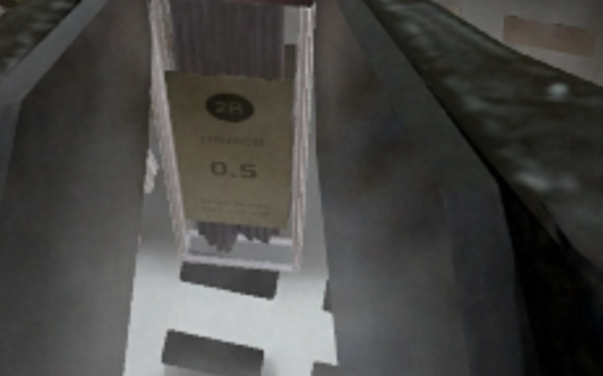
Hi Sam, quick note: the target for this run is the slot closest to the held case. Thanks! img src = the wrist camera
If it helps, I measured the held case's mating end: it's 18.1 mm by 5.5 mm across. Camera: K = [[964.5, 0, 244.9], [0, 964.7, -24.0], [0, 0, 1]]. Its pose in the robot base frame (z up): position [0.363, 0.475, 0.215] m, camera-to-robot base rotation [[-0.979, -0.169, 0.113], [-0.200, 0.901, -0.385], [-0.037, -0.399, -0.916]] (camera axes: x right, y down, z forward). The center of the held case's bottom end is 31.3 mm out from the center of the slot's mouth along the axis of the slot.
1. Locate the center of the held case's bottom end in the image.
[240, 251]
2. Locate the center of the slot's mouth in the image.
[229, 274]
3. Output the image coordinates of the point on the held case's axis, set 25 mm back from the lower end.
[236, 169]
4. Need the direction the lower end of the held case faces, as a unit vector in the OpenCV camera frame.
[0.02, 0.65, 0.76]
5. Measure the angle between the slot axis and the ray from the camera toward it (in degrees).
7
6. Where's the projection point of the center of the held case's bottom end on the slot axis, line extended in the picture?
[218, 249]
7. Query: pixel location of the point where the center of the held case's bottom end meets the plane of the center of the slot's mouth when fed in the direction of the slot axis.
[248, 275]
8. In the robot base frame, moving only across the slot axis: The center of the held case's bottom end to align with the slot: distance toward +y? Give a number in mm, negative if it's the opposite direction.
0
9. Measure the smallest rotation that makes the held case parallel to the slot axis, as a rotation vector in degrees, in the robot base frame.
[-17, -3, 0]
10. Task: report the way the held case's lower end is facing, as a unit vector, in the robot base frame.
[-0.04, 0.29, -0.96]
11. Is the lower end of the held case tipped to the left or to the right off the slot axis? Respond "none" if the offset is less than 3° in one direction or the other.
none
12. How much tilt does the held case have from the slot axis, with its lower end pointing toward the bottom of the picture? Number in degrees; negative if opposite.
17
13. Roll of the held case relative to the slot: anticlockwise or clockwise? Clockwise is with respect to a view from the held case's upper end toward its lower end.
anticlockwise
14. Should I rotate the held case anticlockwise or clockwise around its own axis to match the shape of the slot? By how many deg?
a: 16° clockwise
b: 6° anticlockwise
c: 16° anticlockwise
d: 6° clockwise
d
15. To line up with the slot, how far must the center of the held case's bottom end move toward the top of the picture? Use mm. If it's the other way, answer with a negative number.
0
